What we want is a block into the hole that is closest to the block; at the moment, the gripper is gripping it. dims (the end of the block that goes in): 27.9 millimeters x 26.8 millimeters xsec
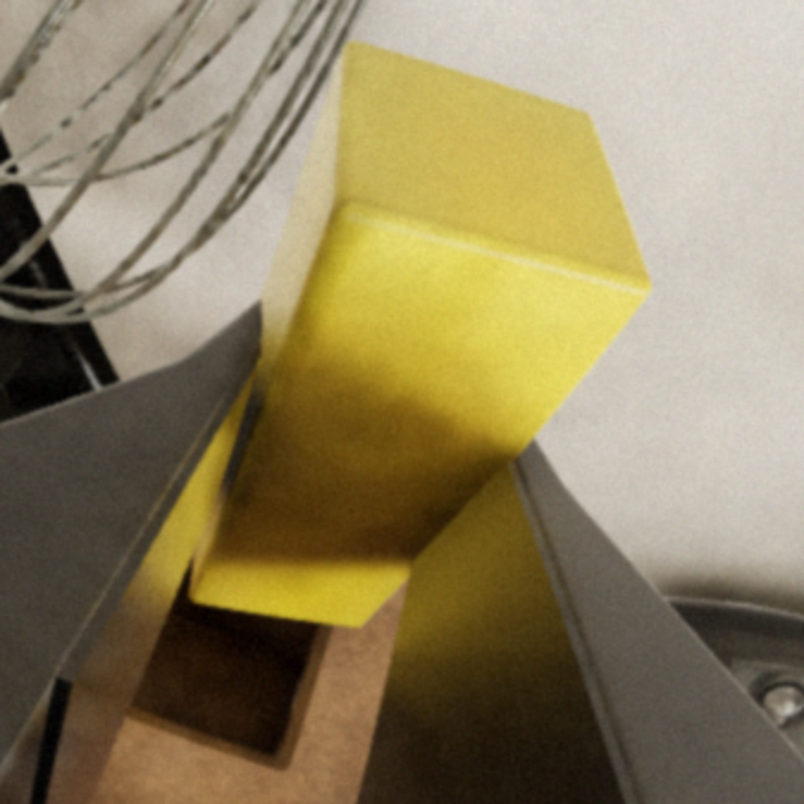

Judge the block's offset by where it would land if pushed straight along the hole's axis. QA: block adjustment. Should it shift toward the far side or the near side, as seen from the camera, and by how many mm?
Near side, 12.1 mm

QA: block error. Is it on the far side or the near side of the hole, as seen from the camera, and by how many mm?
Far side, 12.1 mm

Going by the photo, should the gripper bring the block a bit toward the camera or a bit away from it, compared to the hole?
A bit toward the camera, 12.1 mm.

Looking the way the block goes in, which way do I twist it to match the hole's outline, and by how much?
Clockwise, 14°

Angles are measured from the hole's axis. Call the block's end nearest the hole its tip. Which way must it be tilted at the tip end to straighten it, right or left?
right

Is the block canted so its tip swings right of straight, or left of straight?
Left

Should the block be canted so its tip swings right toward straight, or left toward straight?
Right

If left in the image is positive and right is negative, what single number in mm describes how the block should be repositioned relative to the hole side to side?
+6.9 mm

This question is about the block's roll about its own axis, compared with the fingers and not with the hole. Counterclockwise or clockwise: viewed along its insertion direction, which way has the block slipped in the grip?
It has slipped counterclockwise in the grip.

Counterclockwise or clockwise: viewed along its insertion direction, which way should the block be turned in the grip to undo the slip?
It should be turned clockwise in the grip.

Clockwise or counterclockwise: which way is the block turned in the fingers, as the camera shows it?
counterclockwise

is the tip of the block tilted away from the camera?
yes

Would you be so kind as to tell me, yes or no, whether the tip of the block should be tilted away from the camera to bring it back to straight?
No

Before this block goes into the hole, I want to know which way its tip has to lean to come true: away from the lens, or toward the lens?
Toward the lens
